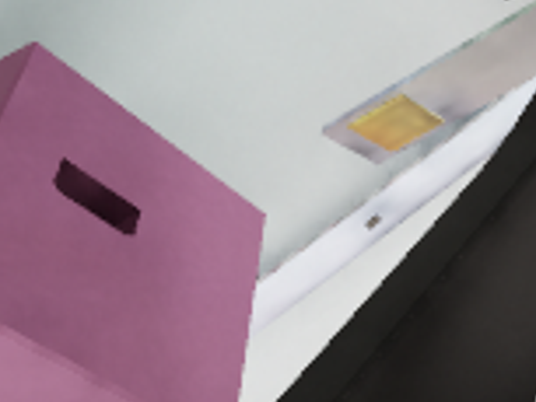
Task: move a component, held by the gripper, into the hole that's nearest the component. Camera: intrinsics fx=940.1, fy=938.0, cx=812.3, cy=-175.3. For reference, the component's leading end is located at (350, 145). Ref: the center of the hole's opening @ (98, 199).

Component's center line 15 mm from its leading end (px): (436, 96)
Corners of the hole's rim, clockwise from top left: (62, 157), (141, 210), (132, 240), (51, 186)
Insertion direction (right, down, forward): [-0.86, 0.50, -0.12]
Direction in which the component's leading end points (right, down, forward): [-0.83, 0.49, 0.25]
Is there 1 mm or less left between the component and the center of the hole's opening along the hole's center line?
No
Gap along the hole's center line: 24.4 mm
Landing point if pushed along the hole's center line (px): (172, 249)
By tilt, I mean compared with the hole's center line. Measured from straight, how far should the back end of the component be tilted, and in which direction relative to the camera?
21°, away from the camera
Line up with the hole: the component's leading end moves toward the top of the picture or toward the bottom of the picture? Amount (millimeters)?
9.8 mm up
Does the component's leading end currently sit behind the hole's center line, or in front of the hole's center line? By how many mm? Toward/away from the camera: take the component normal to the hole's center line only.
6.6 mm behind
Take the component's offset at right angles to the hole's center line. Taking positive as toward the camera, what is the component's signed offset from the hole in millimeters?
-6.6 mm
